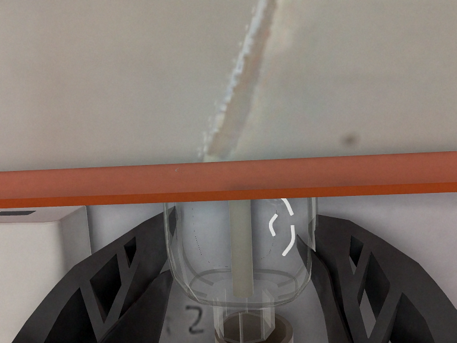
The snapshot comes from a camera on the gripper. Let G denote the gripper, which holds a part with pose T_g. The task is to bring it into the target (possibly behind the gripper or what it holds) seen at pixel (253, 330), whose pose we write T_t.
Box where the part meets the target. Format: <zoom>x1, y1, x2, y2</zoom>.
<zoom>80, 93, 330, 343</zoom>
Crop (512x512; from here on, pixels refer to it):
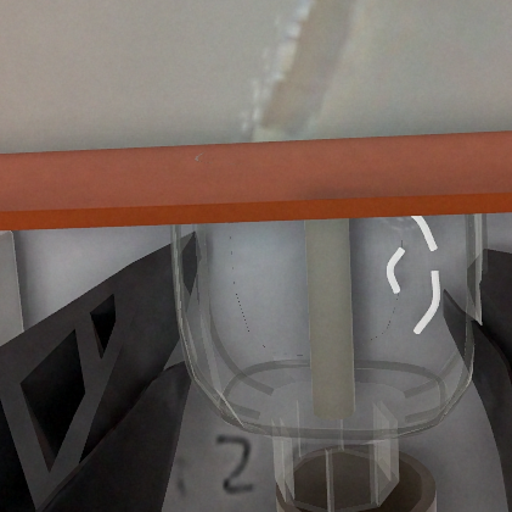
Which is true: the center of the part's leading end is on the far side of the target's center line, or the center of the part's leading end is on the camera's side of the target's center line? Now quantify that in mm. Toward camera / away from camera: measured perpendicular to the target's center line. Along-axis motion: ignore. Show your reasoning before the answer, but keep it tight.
Leading end at [336, 479], target at [355, 485]
Gap along the axis ≈ 0.2 mm
Pushed straight in, it lands at [336, 480]
Its miss has a component of 5.6 px away from the camera
Scale that way ≈ 3.57 px/mm
Offset = 5.6 / 3.57 = 1.6 mm
=> Far side, 1.6 mm
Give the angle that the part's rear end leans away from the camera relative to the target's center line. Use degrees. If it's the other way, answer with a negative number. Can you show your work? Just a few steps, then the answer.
If it were straight, the part would be seen about 59° from end-on
It's seen about 59° from end-on
Its rear end leans 59 - 59 = 0°
=> 0
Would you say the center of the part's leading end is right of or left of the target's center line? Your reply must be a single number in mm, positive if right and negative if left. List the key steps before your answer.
Leading end at [336, 479], target at [355, 485]
Gap along the axis ≈ 0.2 mm
Pushed straight in, it lands at [336, 480]
Its miss has a component of 18.4 px left
Scale that way ≈ 6.3 px/mm
Offset = 18.4 / 6.3 = 2.9 mm
=> -2.9
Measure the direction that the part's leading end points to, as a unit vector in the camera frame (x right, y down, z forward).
[0.04, 0.99, 0.16]
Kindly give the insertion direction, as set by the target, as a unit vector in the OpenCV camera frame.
[0.05, 0.98, 0.17]
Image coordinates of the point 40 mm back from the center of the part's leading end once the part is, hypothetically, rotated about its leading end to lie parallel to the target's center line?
[325, 236]
